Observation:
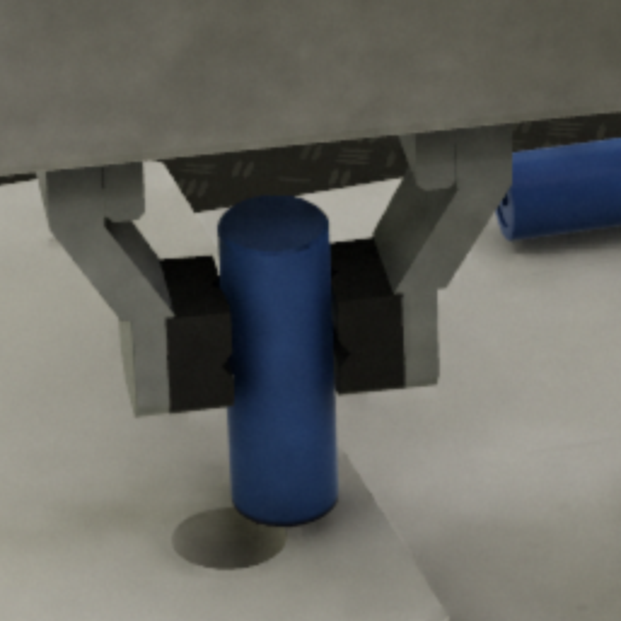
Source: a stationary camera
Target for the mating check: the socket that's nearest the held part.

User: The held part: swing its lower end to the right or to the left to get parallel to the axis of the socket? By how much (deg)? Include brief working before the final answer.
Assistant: Lower end at (285, 497)
30 mm back along its center line: (277, 330)
If it were straight, that would be at (280, 322)
The difference has a component of 2.7 px to the left
At about 6.9 px/mm, that's 2.7 / 6.9 = 0.4 mm
Its back end leans asin(0.4 / 30) = 1° that way, so its lower end points to the right
=> 1 degree left
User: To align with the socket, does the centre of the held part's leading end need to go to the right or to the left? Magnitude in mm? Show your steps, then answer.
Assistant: Lower end at (285, 497), socket at (228, 537)
Gap along the axis ≈ 1.5 mm
Pushed straight in, it lands at (285, 506)
Its miss has a component of 57.5 px to the right
Scale that way ≈ 6.78 px/mm
Offset = 57.5 / 6.78 = 8.5 mm
=> 8.5 mm left
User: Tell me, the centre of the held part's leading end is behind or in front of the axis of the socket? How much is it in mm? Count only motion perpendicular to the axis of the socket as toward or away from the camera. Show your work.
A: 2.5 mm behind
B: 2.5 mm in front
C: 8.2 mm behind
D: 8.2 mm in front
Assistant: Lower end at (285, 497), socket at (228, 537)
Gap along the axis ≈ 1.5 mm
Pushed straight in, it lands at (285, 506)
Its miss has a component of 29.6 px away from the viewer
Scale that way ≈ 3.61 px/mm
Offset = 29.6 / 3.61 = 8.2 mm
=> C
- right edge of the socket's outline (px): (286, 536)
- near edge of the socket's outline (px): (229, 568)
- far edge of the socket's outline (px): (228, 507)
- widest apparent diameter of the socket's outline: 114 px
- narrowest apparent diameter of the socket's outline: 61 px
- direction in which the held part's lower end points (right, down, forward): [0.08, 0.84, 0.53]
